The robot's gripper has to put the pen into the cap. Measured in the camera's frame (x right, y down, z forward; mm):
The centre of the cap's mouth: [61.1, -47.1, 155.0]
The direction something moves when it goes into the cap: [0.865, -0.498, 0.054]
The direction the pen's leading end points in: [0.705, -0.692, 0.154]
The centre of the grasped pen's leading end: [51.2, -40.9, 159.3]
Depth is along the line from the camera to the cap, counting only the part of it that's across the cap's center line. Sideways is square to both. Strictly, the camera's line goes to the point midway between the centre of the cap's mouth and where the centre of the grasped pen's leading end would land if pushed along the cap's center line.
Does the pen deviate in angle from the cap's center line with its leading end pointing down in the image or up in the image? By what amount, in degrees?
Up, 14°
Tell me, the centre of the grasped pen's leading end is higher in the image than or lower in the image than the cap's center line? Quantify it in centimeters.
Lower, 0.07 cm
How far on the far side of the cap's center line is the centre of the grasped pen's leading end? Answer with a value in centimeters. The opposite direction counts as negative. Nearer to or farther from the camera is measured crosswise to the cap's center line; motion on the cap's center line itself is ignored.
0.49
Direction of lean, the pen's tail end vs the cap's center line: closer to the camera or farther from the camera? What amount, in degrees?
Closer, 7°
